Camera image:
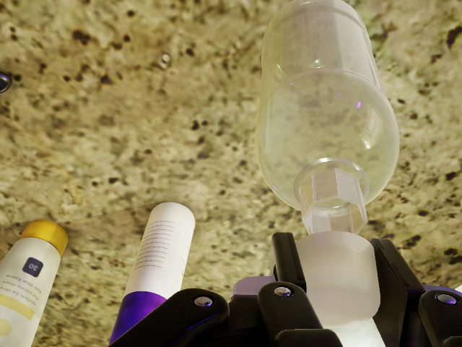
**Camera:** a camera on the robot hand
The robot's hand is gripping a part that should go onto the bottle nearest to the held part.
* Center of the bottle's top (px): (334, 220)
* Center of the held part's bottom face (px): (330, 255)
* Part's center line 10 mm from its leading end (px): (332, 282)
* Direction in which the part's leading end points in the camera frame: [0.06, -0.75, 0.66]
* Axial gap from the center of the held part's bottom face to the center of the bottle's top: 16.7 mm
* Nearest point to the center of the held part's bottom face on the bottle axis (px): (339, 255)
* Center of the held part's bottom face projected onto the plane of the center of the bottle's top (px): (326, 220)
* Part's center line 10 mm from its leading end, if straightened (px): (333, 279)
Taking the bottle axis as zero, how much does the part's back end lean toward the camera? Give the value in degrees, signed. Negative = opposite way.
-11.4
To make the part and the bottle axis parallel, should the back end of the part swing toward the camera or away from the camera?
Toward
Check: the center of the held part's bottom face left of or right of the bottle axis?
Left
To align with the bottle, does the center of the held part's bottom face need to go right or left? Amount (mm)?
Right, 2.7 mm
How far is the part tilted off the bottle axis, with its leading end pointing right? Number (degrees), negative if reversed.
1.2
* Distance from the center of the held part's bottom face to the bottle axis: 2.7 mm
